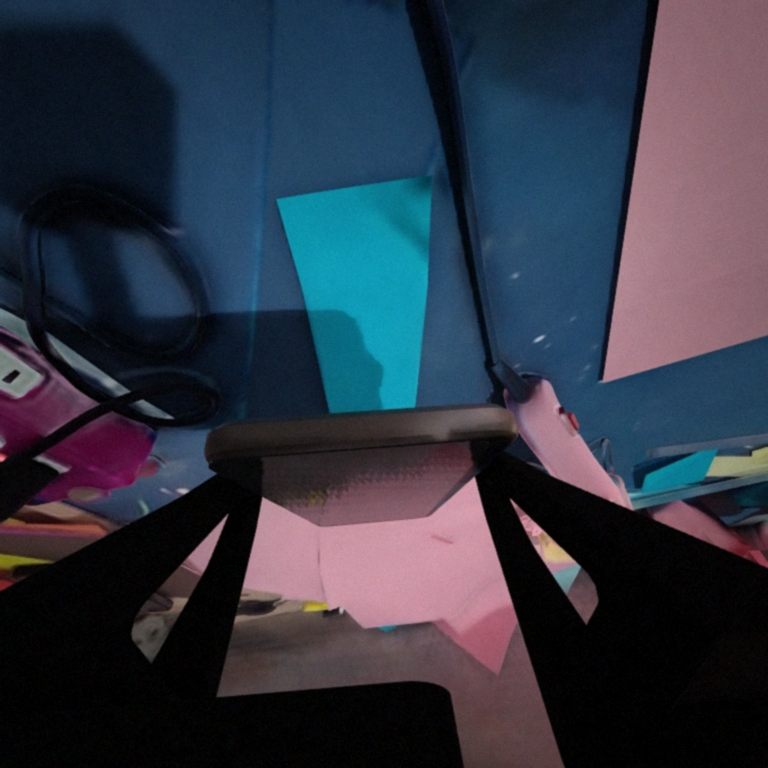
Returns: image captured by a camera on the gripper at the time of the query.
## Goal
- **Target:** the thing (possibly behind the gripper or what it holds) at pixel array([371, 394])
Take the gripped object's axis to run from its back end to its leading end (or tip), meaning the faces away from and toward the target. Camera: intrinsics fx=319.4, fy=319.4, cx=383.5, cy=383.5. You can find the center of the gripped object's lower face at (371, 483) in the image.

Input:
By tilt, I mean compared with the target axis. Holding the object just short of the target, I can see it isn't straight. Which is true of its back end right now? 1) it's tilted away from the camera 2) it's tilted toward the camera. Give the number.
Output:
1

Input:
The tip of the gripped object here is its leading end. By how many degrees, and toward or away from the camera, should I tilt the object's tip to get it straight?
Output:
17 degrees, away from the camera.

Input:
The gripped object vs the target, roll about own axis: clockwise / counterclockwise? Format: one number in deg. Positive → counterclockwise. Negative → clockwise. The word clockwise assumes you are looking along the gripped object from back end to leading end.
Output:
-1

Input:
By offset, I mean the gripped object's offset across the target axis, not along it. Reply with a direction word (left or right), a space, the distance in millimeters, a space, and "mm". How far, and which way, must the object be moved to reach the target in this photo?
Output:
right 2.7 mm

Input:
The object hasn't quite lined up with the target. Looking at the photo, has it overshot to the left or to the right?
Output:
It has overshot to the left.

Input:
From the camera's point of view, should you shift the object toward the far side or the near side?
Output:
The near side

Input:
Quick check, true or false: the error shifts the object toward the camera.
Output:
False

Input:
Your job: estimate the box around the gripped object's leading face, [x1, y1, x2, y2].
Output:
[198, 396, 521, 514]

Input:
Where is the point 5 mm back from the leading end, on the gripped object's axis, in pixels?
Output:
(372, 494)

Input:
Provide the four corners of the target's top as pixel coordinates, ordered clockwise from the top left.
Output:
(274, 187), (436, 180), (412, 482), (343, 487)

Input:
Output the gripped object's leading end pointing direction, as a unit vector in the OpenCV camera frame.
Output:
[-0.09, -0.87, 0.48]

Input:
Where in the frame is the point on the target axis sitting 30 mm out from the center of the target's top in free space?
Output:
(374, 437)

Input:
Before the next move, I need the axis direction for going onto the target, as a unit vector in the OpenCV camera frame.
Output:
[-0.08, -0.69, 0.72]

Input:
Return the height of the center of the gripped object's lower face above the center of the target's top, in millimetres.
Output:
49.9

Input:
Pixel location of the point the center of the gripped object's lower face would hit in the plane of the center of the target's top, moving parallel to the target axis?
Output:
(367, 405)
